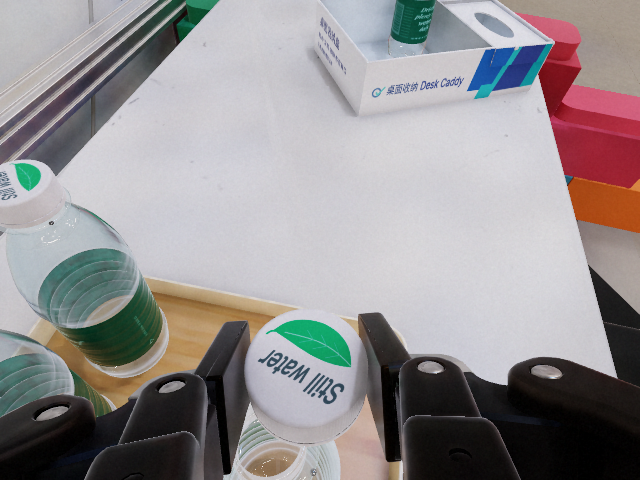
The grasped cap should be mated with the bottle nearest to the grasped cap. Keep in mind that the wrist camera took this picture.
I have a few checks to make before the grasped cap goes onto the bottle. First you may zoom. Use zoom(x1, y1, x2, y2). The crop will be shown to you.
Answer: zoom(120, 210, 390, 480)
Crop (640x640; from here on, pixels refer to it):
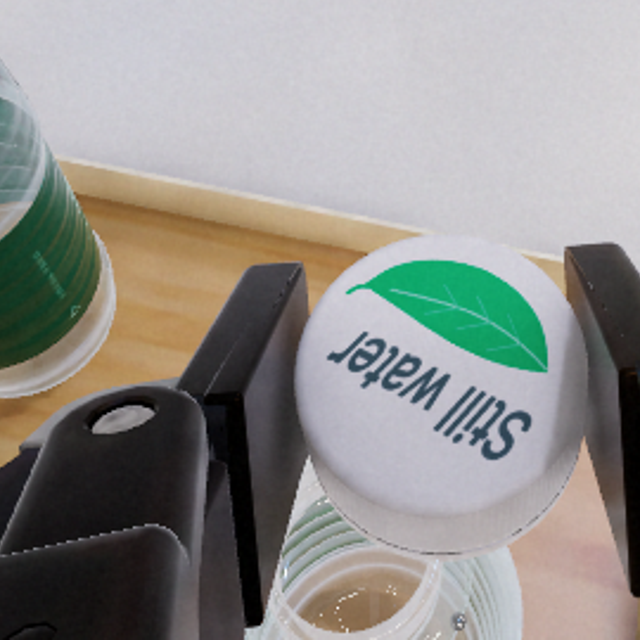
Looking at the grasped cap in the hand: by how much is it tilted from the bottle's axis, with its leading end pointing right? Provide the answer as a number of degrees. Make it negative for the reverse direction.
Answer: 4
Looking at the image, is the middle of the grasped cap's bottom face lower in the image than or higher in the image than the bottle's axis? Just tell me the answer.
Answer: higher
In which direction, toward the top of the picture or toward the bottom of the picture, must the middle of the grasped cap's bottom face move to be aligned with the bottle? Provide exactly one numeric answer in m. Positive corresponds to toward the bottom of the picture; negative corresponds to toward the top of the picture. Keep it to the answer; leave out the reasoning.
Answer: 0.009
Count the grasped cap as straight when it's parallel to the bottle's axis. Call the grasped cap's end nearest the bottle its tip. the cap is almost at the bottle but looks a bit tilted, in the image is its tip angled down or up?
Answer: its tip is angled down.
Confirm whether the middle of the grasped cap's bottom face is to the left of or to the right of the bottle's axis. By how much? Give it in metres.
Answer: 0.011 m right
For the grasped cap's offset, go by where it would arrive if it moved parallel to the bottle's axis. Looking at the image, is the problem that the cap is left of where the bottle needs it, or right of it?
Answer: It's right of it.
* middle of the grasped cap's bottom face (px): (445, 411)
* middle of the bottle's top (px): (350, 539)
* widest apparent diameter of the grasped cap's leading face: 278 px
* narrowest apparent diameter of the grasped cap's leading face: 271 px
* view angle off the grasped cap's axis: 21 degrees
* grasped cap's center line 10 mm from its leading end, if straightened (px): (449, 381)
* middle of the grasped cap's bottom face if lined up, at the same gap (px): (342, 488)
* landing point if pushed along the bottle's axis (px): (437, 471)
